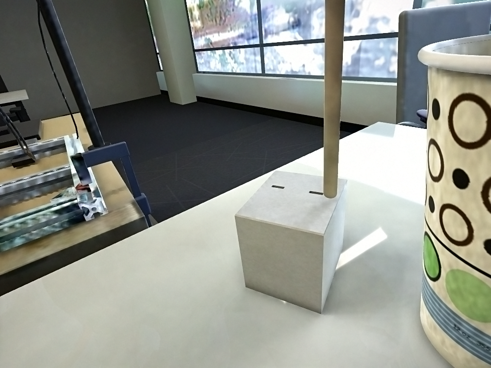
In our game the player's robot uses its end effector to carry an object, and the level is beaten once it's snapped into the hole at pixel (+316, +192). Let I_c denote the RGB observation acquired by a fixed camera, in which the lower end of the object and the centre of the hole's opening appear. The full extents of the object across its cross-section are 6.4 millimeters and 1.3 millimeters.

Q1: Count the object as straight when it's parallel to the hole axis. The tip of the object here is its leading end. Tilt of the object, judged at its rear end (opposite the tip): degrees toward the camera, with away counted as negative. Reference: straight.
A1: 5°
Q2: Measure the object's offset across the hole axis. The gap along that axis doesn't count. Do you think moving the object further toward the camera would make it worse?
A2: Yes
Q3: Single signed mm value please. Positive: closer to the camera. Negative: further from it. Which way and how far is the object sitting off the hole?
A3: 6.1
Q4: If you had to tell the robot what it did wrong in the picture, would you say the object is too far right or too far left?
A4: I'd say it's too far right.
